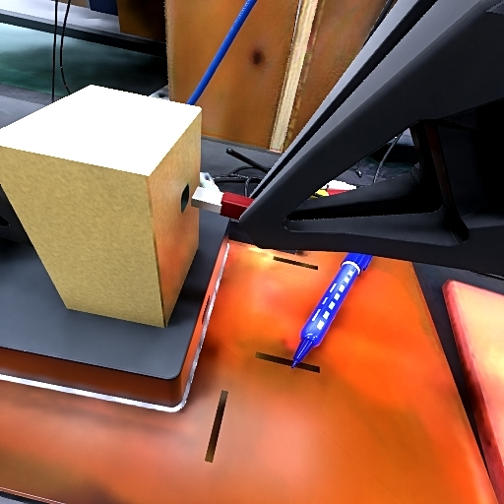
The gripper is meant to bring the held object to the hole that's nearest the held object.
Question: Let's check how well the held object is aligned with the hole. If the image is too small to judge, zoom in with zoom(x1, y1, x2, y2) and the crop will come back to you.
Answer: zoom(160, 140, 260, 240)
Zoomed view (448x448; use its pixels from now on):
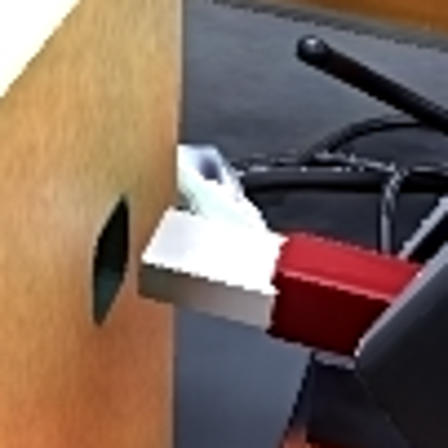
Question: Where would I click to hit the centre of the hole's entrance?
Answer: x=111, y=259
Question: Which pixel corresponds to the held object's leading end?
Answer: x=152, y=250
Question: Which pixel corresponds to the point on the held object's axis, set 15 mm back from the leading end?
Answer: x=338, y=298
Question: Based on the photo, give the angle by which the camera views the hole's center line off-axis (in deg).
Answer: 76°
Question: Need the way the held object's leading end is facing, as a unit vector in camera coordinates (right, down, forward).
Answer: [-0.97, -0.24, -0.05]
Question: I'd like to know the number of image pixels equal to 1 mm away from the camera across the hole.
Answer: 3.3
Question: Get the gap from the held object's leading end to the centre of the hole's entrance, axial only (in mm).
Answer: 2 mm
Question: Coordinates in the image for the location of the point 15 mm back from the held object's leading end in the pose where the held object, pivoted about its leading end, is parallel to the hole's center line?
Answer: x=340, y=288
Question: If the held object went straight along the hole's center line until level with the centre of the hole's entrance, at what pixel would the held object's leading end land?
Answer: x=120, y=244
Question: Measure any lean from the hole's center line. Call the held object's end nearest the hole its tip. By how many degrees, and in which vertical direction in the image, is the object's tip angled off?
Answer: 3° up
